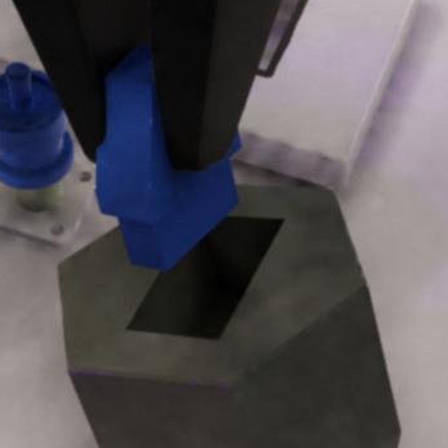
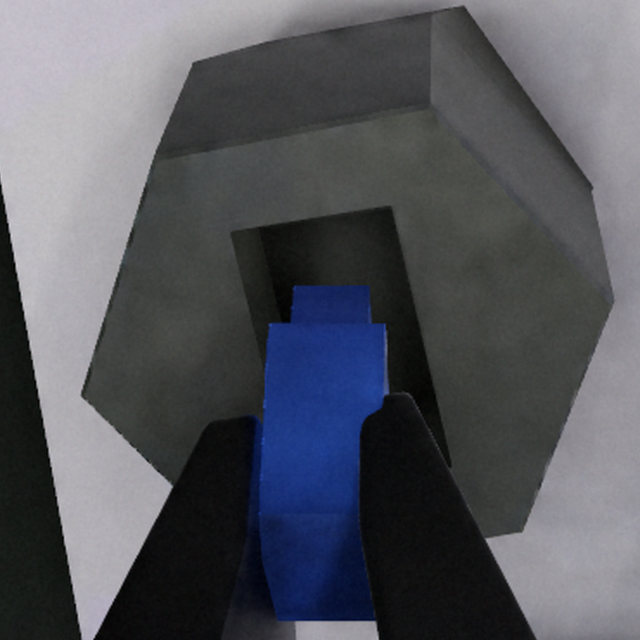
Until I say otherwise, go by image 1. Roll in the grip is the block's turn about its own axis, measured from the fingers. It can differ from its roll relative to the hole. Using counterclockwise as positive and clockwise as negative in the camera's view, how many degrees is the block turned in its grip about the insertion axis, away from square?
-9°
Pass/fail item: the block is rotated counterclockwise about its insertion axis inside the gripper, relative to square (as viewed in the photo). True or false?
False
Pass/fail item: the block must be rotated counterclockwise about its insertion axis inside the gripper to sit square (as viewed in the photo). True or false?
True
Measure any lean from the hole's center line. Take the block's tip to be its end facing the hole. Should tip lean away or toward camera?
away
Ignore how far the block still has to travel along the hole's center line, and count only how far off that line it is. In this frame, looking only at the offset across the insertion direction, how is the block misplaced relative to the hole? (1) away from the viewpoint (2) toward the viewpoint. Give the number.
2
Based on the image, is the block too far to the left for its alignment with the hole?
Yes
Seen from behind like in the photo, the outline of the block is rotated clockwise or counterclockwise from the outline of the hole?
clockwise
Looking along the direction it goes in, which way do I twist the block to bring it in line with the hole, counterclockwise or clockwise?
Twist it 10° counterclockwise.
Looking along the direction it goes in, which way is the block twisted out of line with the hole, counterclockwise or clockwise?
It's twisted 10° clockwise out of line.
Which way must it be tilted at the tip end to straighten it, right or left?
right
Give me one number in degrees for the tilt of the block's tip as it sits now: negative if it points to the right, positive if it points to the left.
+3°
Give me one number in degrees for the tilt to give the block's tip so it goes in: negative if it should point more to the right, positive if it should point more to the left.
-3°
